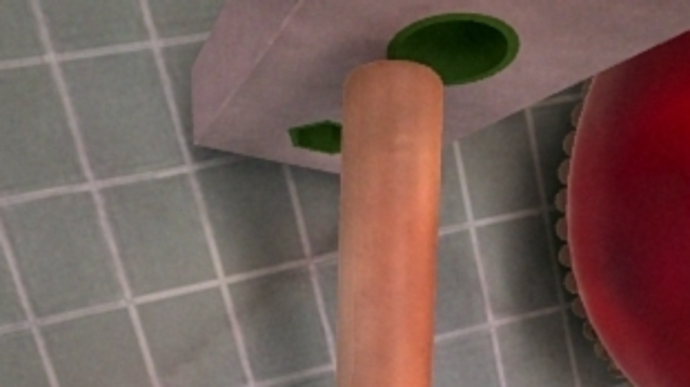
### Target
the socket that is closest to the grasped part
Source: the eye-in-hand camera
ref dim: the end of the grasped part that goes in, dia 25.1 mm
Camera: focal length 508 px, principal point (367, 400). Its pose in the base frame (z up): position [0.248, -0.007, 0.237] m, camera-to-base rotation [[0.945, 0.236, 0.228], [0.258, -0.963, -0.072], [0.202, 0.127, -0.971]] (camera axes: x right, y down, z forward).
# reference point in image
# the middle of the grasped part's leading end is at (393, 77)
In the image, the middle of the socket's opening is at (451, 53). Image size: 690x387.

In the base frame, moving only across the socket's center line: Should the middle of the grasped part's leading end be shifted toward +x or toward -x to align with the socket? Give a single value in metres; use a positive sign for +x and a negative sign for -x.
0.0140

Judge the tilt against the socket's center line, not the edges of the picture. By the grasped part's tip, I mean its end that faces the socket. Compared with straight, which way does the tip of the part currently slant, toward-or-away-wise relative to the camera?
Toward the camera

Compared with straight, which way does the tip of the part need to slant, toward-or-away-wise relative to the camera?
Away from the camera

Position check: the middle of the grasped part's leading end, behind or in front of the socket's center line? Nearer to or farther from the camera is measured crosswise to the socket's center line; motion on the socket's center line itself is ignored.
in front

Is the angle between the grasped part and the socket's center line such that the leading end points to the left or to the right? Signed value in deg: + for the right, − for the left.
1

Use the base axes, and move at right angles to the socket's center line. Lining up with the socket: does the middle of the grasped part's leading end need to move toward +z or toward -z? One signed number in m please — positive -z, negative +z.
-0.0017

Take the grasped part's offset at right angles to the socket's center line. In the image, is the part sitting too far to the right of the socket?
No

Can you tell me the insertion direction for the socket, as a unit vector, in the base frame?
[-0.25, 0.97, 0.00]

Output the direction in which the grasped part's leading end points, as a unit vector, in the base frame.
[-0.26, 0.96, 0.08]
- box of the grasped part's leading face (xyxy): [345, 55, 441, 95]
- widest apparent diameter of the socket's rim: 112 px
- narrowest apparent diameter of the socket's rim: 60 px
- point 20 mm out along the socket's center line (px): (448, 138)
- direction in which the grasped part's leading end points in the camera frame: [0.02, -0.98, -0.21]

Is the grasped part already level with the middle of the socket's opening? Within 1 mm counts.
no
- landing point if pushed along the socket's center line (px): (393, 50)
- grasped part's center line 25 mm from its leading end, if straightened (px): (391, 182)
